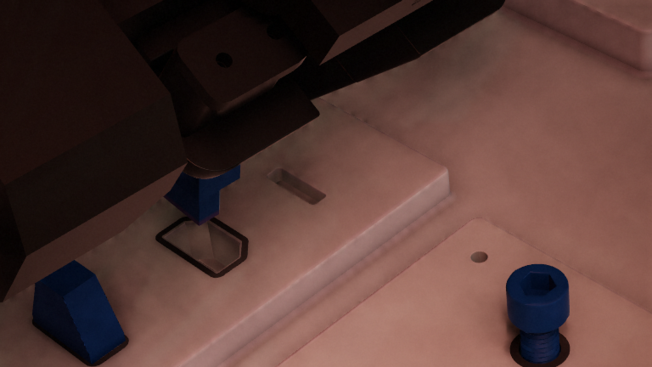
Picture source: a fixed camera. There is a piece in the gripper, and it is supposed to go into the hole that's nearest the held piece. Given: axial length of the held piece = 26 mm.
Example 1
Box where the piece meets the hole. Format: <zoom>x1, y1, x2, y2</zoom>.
<zoom>110, 110, 280, 280</zoom>
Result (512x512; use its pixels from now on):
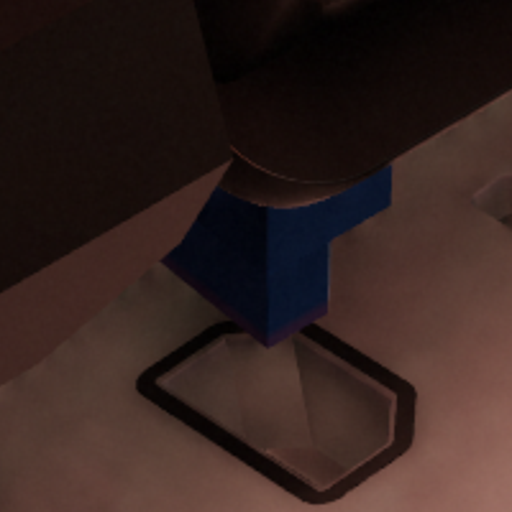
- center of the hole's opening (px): (290, 398)
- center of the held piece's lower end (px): (235, 266)
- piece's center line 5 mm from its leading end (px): (236, 218)
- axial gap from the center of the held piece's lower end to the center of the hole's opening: 9.1 mm
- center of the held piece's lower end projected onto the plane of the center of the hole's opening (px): (253, 357)
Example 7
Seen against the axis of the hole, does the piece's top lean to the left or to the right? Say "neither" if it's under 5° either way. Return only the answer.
right
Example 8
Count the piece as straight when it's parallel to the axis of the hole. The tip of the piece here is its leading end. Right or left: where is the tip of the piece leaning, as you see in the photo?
left
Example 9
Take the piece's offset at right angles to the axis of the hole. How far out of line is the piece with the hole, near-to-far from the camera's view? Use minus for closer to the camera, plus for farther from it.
+5.6 mm
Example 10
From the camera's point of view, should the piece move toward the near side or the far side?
Toward the near side.
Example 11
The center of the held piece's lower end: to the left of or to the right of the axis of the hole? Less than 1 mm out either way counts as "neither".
left
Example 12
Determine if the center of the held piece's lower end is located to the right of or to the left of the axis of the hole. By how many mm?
2.2 mm left
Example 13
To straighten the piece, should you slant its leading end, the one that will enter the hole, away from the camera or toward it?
toward
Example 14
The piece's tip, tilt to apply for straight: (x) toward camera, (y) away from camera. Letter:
x
